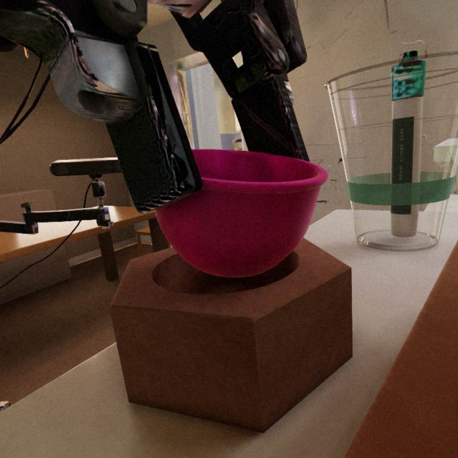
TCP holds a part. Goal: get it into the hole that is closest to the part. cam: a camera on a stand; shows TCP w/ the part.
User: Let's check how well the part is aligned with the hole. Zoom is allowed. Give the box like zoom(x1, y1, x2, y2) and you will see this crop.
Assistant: zoom(90, 100, 370, 380)
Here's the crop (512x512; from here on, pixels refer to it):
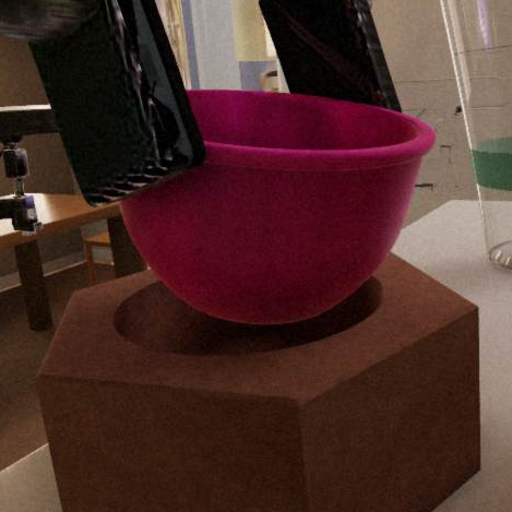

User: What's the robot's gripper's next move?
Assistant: Swing the part's top 9° left and 8° away from the camera, pivoting on its leading end. Shift the part 1.9 mm left and 2.8 mm away from the camera. Then push it straight in.
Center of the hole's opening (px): [248, 296]
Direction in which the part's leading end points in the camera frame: [-0.07, 0.93, 0.37]
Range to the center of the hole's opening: 12.4 cm
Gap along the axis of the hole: 3.5 mm
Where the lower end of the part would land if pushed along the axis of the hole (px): [257, 300]
